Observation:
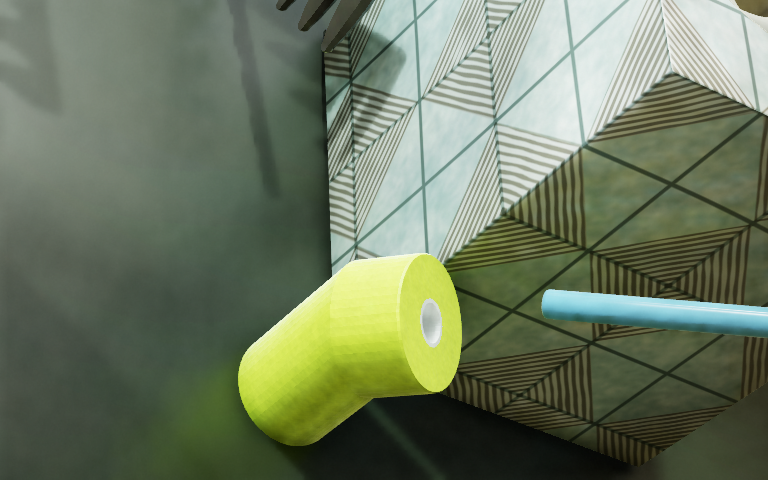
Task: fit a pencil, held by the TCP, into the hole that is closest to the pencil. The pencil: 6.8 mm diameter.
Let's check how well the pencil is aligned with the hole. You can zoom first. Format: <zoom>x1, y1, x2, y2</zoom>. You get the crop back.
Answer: <zoom>330, 160, 640, 470</zoom>
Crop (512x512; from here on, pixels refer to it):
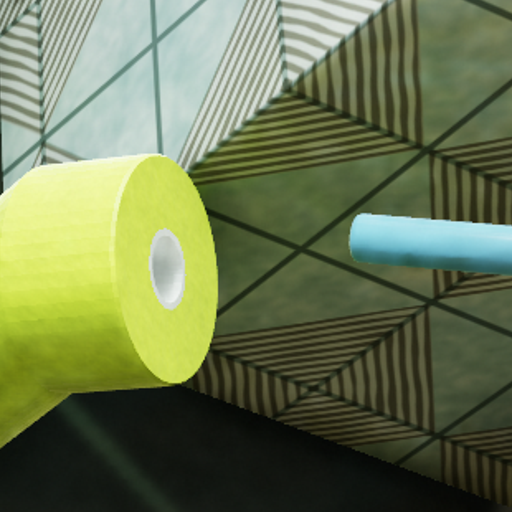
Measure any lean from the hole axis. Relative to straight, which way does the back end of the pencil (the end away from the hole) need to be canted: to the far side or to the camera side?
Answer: Camera side
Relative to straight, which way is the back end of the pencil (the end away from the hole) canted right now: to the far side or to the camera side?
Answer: Far side
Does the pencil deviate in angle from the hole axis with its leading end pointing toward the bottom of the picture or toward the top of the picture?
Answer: up
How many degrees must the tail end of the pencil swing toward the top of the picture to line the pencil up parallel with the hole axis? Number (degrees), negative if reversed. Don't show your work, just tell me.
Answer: 10
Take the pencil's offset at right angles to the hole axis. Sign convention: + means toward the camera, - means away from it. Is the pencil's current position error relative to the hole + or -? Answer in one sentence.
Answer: The error is -.
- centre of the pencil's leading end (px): [353, 237]
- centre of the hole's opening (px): [167, 269]
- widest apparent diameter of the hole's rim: 68 px
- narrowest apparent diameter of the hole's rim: 30 px
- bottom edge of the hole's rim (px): [170, 302]
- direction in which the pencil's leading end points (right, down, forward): [-0.94, -0.07, 0.32]
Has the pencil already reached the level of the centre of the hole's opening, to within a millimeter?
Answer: no
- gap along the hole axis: 28.1 mm
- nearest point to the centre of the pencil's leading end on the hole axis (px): [348, 252]
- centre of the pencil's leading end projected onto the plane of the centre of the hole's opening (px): [172, 254]
